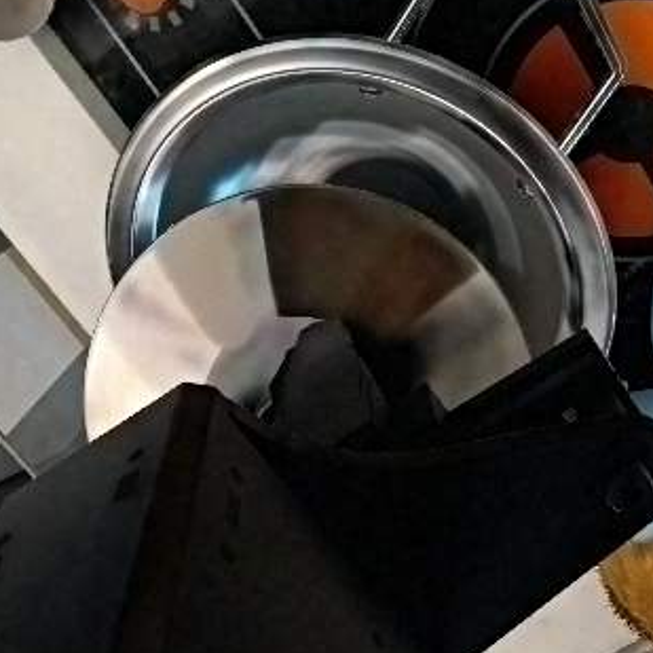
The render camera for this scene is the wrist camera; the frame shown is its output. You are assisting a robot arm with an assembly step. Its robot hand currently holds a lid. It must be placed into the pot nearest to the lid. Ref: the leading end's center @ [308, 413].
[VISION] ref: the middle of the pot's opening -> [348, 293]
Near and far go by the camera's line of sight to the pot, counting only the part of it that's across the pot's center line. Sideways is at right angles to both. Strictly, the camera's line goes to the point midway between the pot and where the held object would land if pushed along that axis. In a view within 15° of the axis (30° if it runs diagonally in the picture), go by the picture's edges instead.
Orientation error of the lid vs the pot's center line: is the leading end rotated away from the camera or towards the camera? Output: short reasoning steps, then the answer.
If it were straight, the lid would be seen about 42° from end-on
It's seen about 18° from end-on
Its rear end leans 42 - 18 = 24° towards the camera, so its leading end points away from the camera
=> away

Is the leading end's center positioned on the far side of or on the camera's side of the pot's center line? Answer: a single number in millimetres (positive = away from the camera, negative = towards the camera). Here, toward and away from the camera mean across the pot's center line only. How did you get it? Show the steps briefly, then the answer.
Leading end at [308, 413], pot at [348, 293]
Gap along the axis ≈ 24.4 mm
Pushed straight in, it lands at [345, 340]
Its miss has a component of 42.8 px away from the camera
Scale that way ≈ 4.09 px/mm
Offset = 42.8 / 4.09 = 10.5 mm
=> 10.5

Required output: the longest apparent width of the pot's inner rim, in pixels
453 px

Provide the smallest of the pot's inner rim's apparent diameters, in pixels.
374 px

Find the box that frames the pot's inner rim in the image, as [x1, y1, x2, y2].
[139, 76, 576, 470]

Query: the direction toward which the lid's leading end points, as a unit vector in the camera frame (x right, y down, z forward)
[0.06, -0.14, 0.99]
